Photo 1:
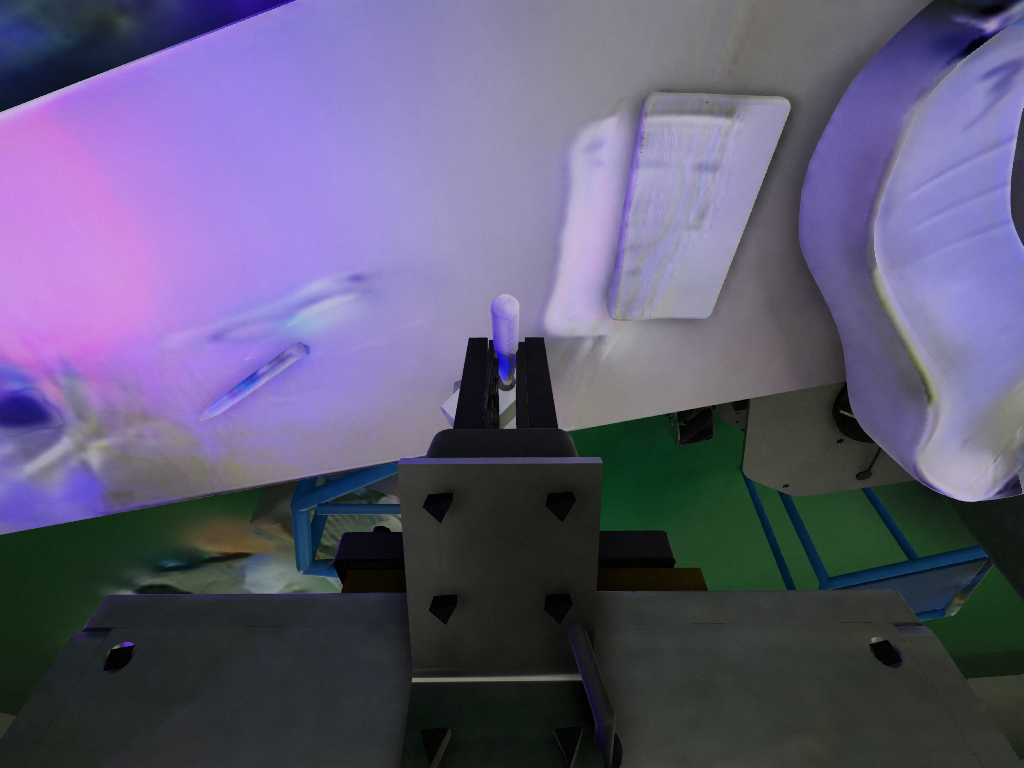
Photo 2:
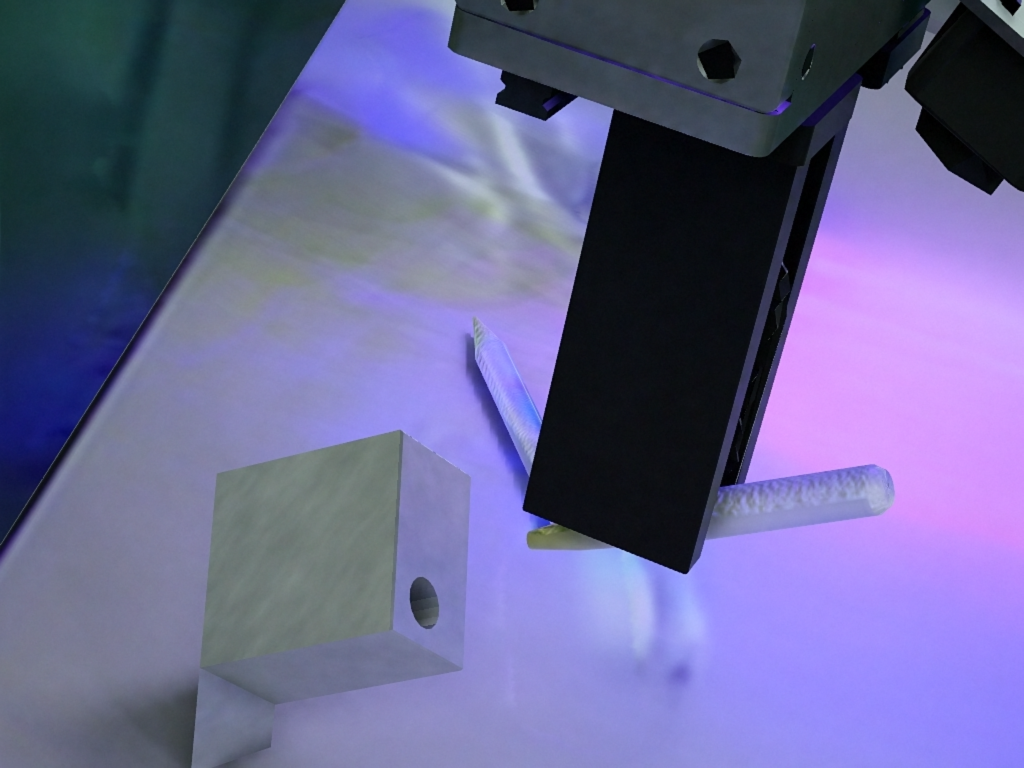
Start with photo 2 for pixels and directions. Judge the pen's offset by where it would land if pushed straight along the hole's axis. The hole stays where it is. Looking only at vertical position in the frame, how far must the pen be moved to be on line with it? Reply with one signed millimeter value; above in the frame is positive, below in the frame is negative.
-7 mm

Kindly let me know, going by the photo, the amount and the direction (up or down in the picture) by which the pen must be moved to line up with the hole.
Down, 7 mm

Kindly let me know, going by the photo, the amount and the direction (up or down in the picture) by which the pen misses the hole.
Up, 7 mm

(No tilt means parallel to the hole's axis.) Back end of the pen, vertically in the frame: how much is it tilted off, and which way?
3.3°, down

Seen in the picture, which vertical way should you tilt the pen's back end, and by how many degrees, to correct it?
Up, 3.3°

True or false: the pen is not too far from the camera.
True

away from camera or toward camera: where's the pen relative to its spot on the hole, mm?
toward camera, 3 mm

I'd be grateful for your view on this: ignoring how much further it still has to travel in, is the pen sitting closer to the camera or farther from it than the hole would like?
closer

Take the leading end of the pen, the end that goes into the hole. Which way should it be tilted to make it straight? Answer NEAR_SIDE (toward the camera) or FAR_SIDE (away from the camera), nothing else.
FAR_SIDE
